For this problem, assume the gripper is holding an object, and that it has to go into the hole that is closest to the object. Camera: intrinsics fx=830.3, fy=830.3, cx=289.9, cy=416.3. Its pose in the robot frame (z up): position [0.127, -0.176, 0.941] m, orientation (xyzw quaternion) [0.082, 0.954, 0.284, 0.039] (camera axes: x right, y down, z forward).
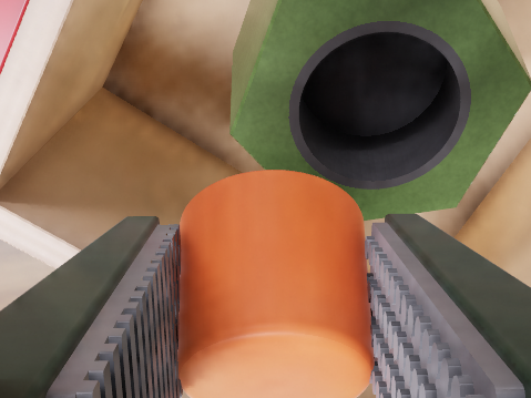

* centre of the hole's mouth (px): (379, 112)
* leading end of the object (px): (272, 231)
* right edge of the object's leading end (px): (364, 222)
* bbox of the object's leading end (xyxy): [179, 169, 364, 282]
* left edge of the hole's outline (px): (299, 122)
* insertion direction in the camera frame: [-0.03, -0.77, 0.64]
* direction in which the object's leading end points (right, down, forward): [-0.03, -0.91, 0.41]
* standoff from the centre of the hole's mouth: 32 mm
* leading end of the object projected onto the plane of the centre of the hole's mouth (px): (269, 115)
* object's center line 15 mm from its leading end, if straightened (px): (273, 299)
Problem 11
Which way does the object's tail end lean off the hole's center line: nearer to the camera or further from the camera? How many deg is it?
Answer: 16° further
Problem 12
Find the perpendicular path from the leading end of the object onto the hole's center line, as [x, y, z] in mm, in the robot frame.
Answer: [-18.8, 3.0, -0.9]
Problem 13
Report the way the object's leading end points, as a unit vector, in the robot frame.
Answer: [-0.04, -0.54, -0.84]
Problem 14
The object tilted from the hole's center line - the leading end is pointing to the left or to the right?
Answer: right
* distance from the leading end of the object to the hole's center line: 19 mm
